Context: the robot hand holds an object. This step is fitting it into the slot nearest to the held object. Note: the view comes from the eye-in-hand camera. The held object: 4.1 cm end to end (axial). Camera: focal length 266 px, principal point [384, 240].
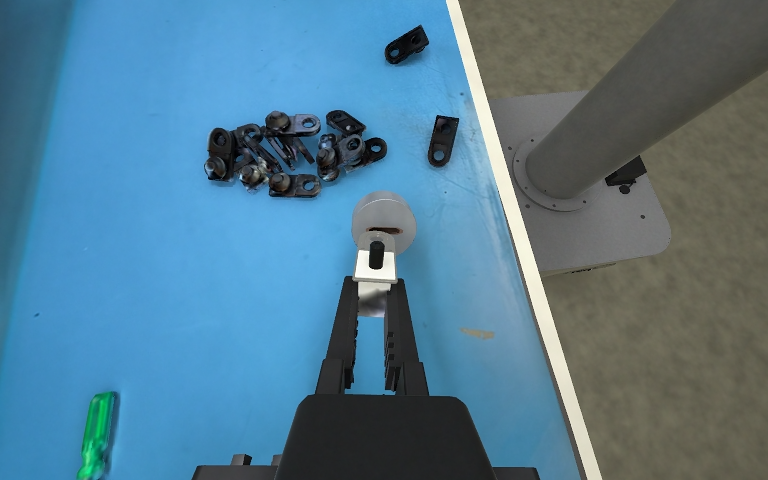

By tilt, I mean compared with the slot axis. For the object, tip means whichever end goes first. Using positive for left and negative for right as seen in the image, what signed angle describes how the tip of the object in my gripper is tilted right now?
-5°
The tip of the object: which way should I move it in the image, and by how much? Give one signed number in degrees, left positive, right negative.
5°
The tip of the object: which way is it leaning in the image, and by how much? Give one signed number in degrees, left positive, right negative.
-5°
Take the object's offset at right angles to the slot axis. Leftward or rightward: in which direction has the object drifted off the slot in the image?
Leftward
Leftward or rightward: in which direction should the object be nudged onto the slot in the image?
Rightward
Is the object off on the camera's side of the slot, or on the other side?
the camera's side
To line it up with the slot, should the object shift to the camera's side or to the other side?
the other side
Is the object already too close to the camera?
Yes
